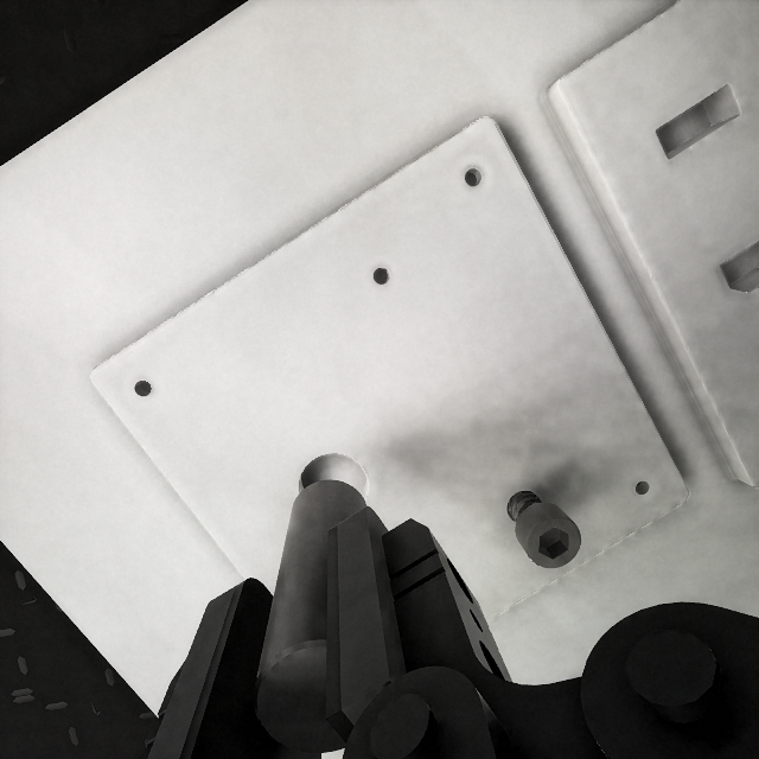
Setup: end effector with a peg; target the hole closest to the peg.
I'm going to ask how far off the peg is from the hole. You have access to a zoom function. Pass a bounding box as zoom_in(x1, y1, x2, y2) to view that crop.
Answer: zoom_in(150, 370, 490, 710)
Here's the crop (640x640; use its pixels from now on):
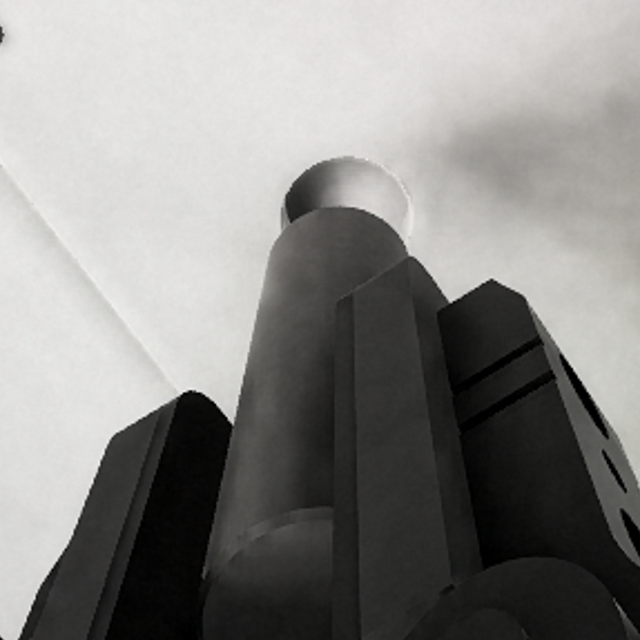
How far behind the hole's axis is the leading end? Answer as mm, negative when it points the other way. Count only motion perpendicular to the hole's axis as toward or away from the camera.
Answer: -2
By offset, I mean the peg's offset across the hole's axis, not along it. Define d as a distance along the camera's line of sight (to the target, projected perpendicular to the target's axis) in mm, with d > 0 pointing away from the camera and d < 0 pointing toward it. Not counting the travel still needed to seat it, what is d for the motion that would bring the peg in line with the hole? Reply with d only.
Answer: 2
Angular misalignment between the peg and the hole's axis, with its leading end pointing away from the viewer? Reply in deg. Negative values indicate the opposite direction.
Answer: -1
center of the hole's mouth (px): (346,219)
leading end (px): (339,271)
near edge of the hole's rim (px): (348,157)
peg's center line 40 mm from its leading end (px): (326,521)
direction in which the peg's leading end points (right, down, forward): [-0.07, -0.21, 0.98]
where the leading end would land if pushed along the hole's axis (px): (341,203)
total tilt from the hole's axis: 1°
